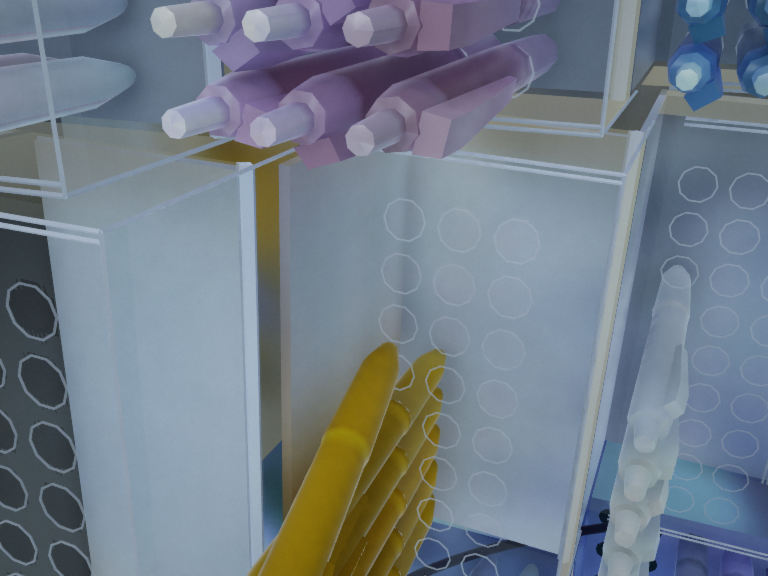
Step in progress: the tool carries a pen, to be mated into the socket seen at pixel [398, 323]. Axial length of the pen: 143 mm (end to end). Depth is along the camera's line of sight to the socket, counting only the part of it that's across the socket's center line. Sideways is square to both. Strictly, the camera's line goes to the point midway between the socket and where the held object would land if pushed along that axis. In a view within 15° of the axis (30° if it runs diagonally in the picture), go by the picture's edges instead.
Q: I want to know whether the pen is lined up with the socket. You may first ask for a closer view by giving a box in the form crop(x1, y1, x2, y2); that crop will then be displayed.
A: crop(350, 260, 490, 400)
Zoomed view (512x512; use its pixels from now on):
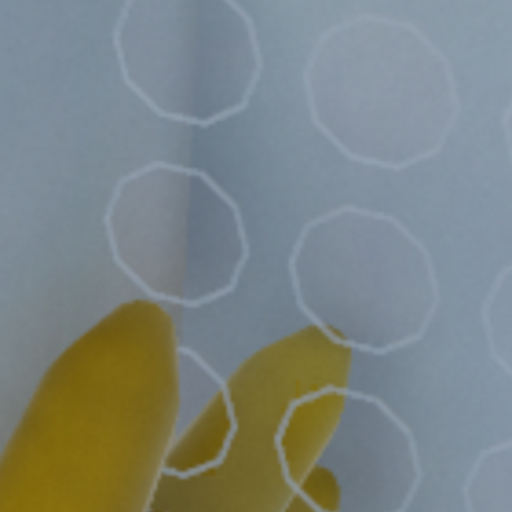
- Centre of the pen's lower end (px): (150,312)
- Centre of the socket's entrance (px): (176,233)
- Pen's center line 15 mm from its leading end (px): (108,410)
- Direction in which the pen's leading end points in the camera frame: [0.22, -0.45, 0.87]
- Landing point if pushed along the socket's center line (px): (161,299)

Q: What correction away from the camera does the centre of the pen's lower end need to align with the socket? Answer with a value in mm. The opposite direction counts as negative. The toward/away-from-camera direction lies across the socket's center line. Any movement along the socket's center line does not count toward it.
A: -5.7

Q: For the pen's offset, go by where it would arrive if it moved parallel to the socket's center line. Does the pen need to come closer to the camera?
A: Yes.

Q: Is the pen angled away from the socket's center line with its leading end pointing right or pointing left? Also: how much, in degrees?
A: 10° left

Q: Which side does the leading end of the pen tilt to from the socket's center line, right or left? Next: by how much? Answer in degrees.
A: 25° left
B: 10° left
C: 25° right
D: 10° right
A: B
